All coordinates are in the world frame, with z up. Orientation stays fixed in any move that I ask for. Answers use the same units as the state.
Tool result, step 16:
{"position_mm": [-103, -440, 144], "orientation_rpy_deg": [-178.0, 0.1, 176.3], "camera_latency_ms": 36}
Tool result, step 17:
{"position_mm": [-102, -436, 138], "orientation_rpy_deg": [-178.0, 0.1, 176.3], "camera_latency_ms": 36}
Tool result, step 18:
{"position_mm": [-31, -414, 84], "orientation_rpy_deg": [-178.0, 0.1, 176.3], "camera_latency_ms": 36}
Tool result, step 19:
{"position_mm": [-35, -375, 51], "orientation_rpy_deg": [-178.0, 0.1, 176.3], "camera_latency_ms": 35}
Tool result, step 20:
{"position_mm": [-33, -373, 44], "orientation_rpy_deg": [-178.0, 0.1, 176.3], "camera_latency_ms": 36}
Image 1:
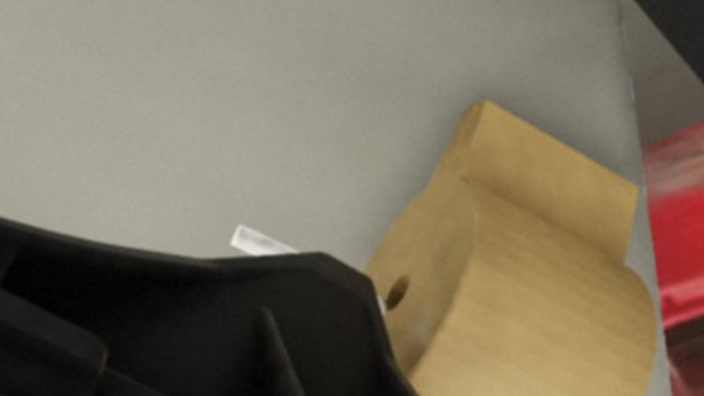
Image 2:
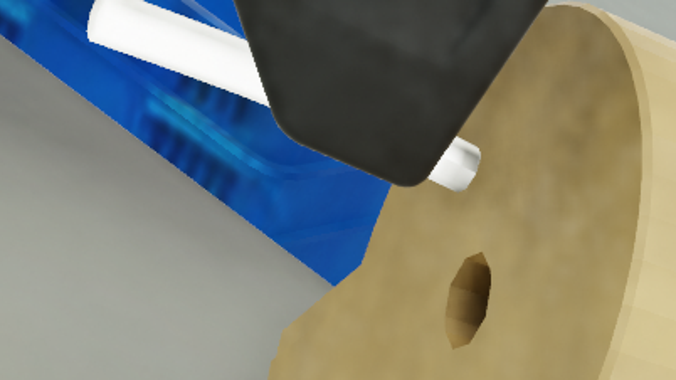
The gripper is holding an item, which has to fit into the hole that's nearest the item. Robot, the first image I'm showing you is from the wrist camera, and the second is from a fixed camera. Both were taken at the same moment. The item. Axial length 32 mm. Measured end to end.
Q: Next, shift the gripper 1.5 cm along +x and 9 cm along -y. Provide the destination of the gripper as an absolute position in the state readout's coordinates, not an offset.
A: [-18, -463, 44]
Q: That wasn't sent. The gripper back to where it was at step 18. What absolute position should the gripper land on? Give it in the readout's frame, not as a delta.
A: [-31, -414, 84]
